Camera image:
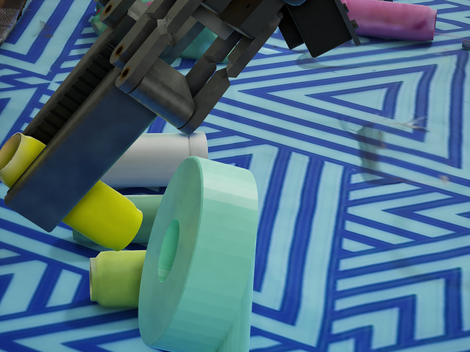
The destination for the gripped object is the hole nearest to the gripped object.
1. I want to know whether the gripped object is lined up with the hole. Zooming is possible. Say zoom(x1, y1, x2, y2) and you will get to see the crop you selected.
zoom(0, 62, 290, 352)
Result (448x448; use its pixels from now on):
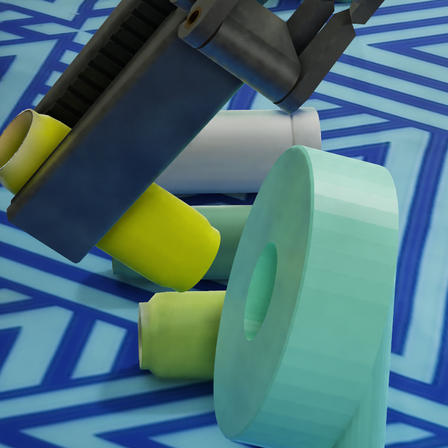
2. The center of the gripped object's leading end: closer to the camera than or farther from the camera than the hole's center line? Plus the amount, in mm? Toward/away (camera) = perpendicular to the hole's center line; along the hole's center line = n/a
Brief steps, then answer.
Leading end at [197, 260], hole at [260, 291]
Gap along the axis ≈ 16.4 mm
Pushed straight in, it lands at [259, 275]
Its miss has a component of 4.3 px farther from the camera
Scale that way ≈ 0.95 px/mm
Offset = 4.3 / 0.95 = 4.5 mm
So: Farther, 4.5 mm
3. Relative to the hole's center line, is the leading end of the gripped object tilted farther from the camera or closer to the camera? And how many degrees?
Farther, 11°
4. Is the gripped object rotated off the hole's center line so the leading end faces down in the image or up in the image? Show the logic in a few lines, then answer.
Leading end at [197, 260]
50 mm back along its center line: [34, 156]
If it were straight, that would be at [1, 213]
The difference has a component of 63.0 px up in the image
At about 4.14 px/mm, that's 63.0 / 4.14 = 15.2 mm
Its rear end leans asin(15.2 / 50) = 18° that way, so its leading end points down in the image
So: Down
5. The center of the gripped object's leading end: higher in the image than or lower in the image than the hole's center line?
Higher
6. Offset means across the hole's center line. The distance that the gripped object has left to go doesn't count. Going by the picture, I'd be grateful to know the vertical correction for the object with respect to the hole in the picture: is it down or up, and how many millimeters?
Down, 3.7 mm
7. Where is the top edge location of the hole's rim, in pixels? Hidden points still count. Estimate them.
[272, 241]
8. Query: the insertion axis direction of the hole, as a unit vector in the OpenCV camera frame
[0.93, 0.24, 0.26]
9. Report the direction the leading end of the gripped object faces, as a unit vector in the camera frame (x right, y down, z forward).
[0.75, 0.51, 0.41]
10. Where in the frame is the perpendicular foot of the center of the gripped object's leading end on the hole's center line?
[197, 276]
